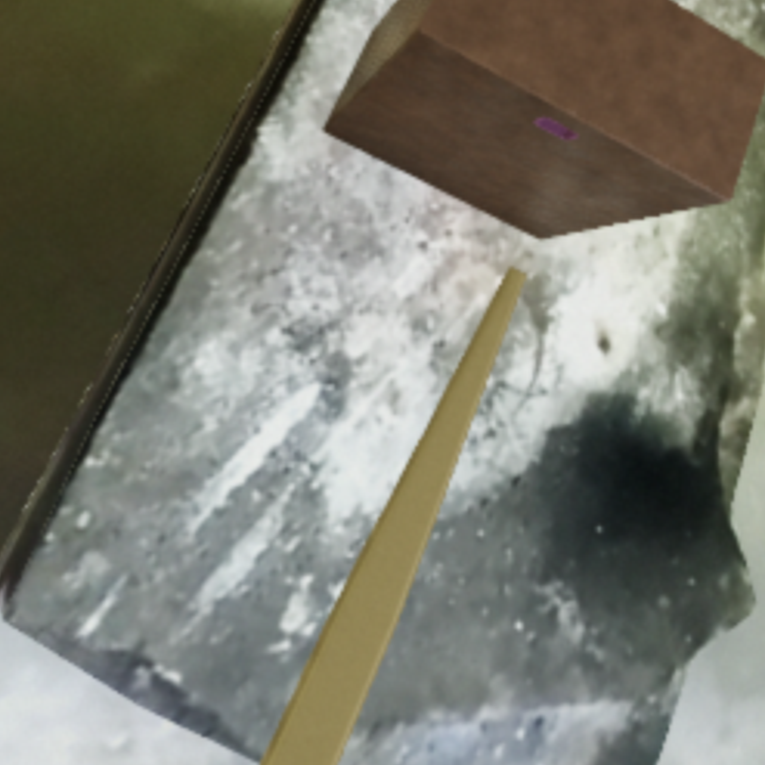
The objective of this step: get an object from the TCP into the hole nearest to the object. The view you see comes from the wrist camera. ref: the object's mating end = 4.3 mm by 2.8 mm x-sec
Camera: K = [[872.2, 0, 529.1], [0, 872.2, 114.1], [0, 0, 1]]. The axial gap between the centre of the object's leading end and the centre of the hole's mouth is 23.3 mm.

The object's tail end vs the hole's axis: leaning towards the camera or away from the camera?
Towards
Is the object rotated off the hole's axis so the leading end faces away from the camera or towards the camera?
Away
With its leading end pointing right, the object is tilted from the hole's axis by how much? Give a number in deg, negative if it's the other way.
2.5
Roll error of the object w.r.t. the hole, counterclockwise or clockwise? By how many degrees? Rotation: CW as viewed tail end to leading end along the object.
Can't tell exactly from this view: somewhere between 30.0° clockwise and 14.0° counterclockwise. I'd look again from closer, or from another side.
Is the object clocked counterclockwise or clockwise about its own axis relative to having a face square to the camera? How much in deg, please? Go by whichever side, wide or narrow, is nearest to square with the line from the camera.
Hard to tell from this view: somewhere between 20.0° clockwise and 25.0° counterclockwise. I'd look again from closer, or from another side.
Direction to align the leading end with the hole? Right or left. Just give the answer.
Left
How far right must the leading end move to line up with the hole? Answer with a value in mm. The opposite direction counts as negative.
-2.3
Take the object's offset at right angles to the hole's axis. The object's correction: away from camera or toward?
Away from the camera.
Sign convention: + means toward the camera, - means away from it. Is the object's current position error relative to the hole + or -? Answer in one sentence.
The error is +.
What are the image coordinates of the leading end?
[517, 271]
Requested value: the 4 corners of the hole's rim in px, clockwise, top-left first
[534, 123], [545, 117], [577, 134], [565, 139]
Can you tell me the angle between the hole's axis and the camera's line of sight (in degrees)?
68.9°
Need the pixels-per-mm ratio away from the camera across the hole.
2.4
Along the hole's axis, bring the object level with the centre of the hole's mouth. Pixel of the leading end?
[577, 118]
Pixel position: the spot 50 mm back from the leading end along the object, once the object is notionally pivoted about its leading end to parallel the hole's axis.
[354, 690]
